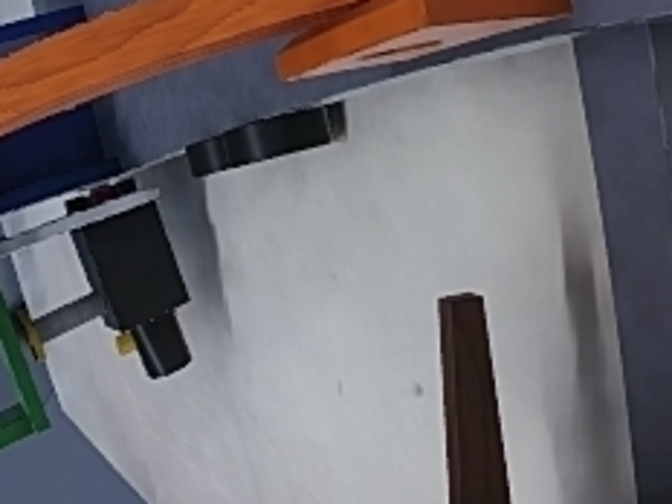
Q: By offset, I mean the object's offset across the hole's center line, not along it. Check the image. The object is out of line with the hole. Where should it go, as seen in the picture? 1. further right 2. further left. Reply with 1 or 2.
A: 2
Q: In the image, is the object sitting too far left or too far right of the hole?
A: Right
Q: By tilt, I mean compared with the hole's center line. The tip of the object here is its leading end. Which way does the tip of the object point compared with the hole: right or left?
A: Right
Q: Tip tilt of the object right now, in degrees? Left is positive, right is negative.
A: -7°
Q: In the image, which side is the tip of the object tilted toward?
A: Right
